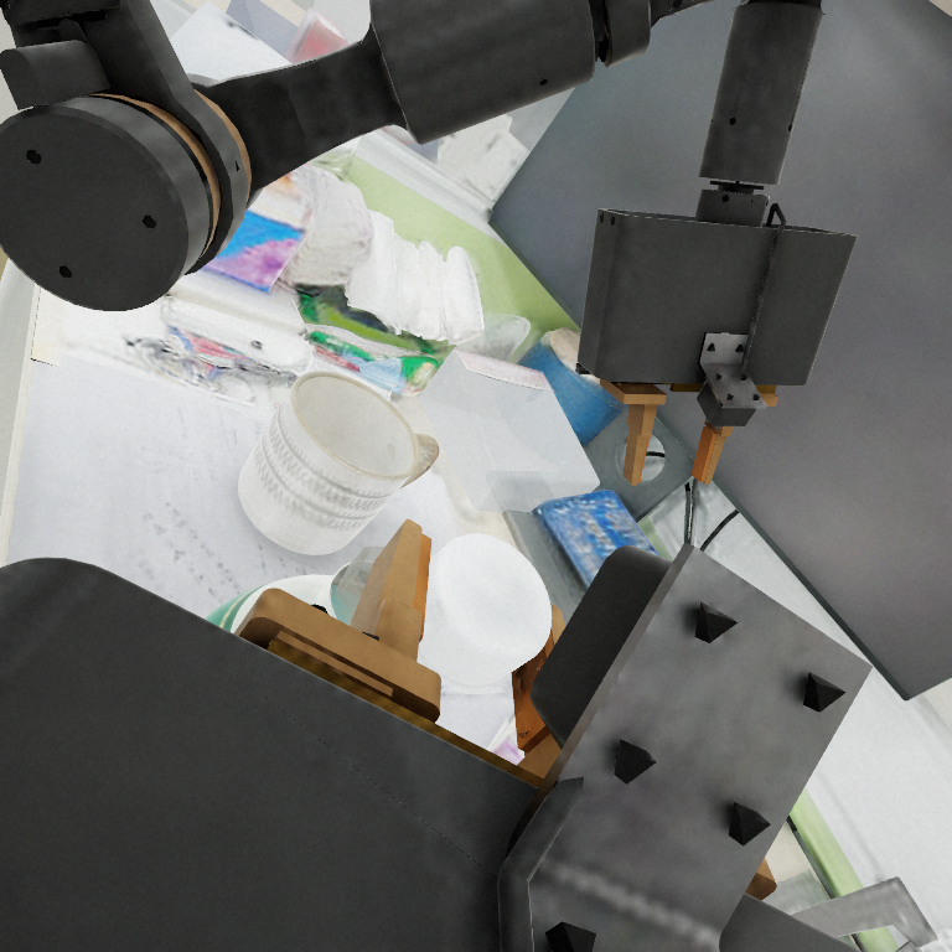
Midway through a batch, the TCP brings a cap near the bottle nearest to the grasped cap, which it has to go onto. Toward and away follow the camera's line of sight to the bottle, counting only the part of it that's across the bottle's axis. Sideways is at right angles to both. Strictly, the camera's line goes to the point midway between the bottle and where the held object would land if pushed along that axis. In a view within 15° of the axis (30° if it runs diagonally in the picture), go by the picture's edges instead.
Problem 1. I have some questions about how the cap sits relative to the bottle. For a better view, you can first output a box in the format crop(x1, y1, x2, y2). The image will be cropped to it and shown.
crop(250, 440, 590, 780)
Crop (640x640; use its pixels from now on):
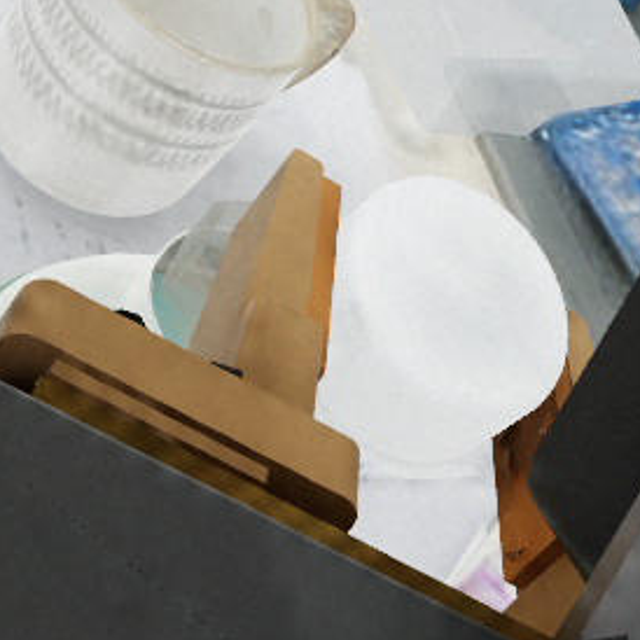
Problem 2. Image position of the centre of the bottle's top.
(283, 279)
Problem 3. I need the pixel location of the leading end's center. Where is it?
(391, 345)
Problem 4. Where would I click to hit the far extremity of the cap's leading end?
(456, 279)
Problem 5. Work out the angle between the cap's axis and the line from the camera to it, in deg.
40°
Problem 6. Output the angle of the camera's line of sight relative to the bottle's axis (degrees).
50°
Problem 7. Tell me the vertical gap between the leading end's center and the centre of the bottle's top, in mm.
4.8 mm
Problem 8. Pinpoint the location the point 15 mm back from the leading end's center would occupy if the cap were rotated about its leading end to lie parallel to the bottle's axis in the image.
(470, 275)
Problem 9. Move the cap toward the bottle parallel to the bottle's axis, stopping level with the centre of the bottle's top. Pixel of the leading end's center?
(367, 367)
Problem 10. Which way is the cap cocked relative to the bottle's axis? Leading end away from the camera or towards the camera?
Away
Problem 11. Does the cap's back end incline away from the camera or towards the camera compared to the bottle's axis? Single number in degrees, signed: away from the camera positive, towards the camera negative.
-11
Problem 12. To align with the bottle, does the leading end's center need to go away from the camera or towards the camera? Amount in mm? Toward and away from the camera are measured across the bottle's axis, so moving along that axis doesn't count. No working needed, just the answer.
Towards, 0.5 mm
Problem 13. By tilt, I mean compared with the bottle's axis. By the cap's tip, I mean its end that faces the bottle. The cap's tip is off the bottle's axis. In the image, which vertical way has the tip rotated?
Up
